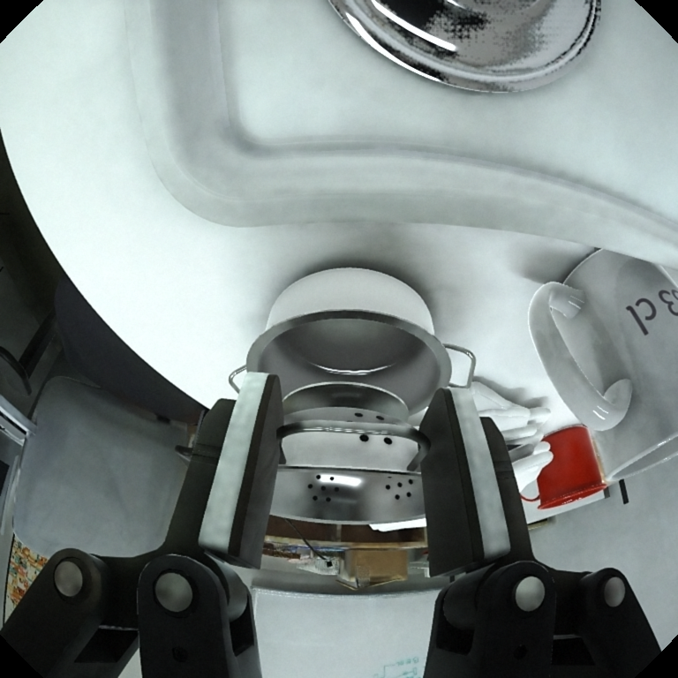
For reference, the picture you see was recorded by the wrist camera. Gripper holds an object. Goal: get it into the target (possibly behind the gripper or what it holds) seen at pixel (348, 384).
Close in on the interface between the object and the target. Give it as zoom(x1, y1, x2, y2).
zoom(110, 280, 490, 660)
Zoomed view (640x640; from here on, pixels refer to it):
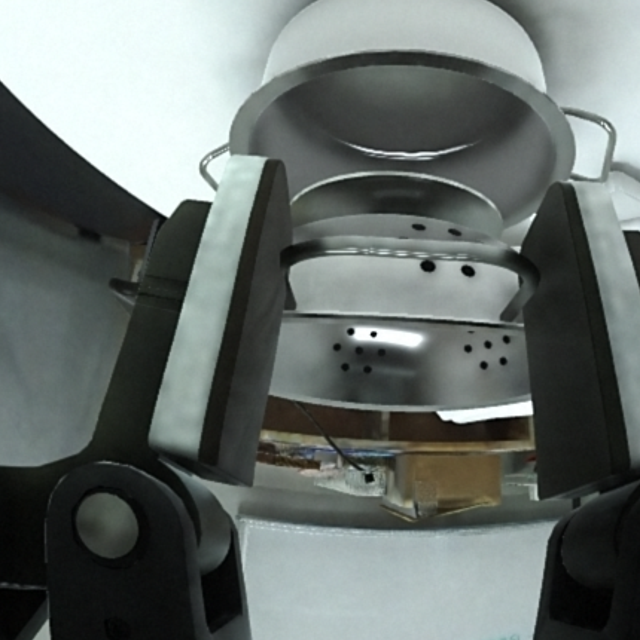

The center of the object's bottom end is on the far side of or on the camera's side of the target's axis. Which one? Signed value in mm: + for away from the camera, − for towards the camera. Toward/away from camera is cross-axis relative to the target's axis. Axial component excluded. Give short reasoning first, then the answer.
Leading end at (393, 230), target at (400, 175)
Gap along the axis ≈ 20.0 mm
Pushed straight in, it lands at (396, 166)
Its miss has a component of 8.6 px towards the camera
Scale that way ≈ 1.87 px/mm
Offset = 8.6 / 1.87 = 4.6 mm
Answer: -4.6

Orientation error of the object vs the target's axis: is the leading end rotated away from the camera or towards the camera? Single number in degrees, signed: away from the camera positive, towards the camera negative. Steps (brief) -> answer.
If it were straight, the object would be seen about 64° from end-on
It's seen about 63° from end-on
Its back end leans 64 - 63 = 1° towards the camera, so its leading end points away from the camera
Answer: +1

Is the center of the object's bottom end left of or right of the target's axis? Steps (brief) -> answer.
Leading end at (393, 230), target at (400, 175)
Gap along the axis ≈ 20.0 mm
Pushed straight in, it lands at (396, 166)
Its miss has a component of 4.7 px left
Scale that way ≈ 3.51 px/mm
Offset = 4.7 / 3.51 = 1.3 mm
Answer: Left
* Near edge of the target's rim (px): (405, 66)
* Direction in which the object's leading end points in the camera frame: [0.05, -0.75, 0.66]
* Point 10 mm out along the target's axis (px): (399, 206)
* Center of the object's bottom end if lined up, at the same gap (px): (398, 238)
